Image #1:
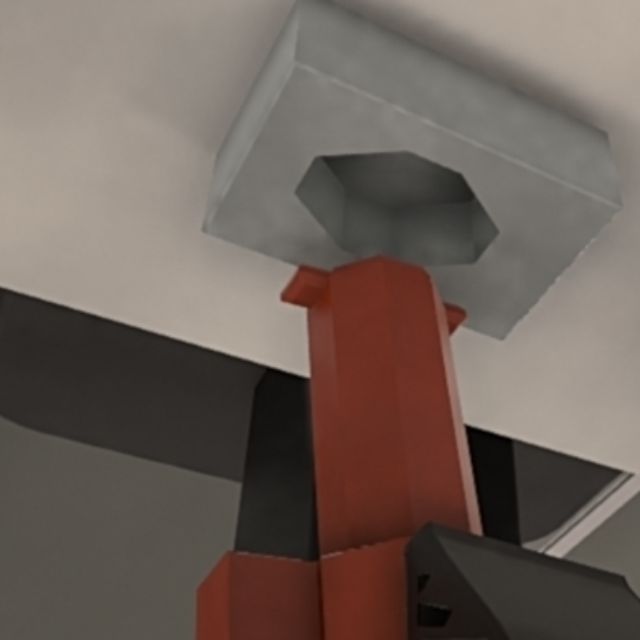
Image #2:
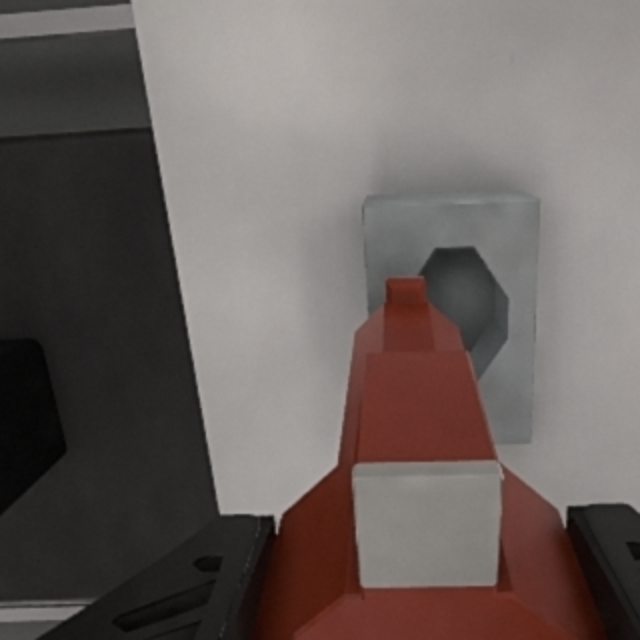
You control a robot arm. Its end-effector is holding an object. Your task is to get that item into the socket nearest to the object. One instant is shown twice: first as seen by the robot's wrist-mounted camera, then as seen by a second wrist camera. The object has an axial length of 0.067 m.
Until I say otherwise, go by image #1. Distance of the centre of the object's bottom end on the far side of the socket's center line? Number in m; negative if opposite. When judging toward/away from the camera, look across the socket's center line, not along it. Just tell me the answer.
0.0100

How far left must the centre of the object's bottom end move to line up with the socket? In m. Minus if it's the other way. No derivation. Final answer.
-0.0036

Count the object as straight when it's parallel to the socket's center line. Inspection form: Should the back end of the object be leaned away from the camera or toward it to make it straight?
The back end should be leaned 3° toward the camera.
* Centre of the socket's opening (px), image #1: x=399, y=212
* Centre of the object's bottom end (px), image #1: x=374, y=295
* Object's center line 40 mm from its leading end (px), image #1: x=400, y=522
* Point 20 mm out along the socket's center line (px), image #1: x=398, y=306
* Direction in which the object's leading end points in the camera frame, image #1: [-0.14, -0.76, 0.63]
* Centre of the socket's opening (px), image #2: x=454, y=320
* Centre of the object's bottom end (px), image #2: x=406, y=341
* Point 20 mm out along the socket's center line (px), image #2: x=467, y=357
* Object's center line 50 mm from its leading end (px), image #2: x=419, y=551
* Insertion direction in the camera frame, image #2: [0.02, -0.26, 0.97]
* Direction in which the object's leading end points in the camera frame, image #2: [0.02, -0.37, 0.93]
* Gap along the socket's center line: 0.0083 m
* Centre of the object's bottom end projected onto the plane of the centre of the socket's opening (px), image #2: x=405, y=327
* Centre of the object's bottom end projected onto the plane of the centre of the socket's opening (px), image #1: x=375, y=258
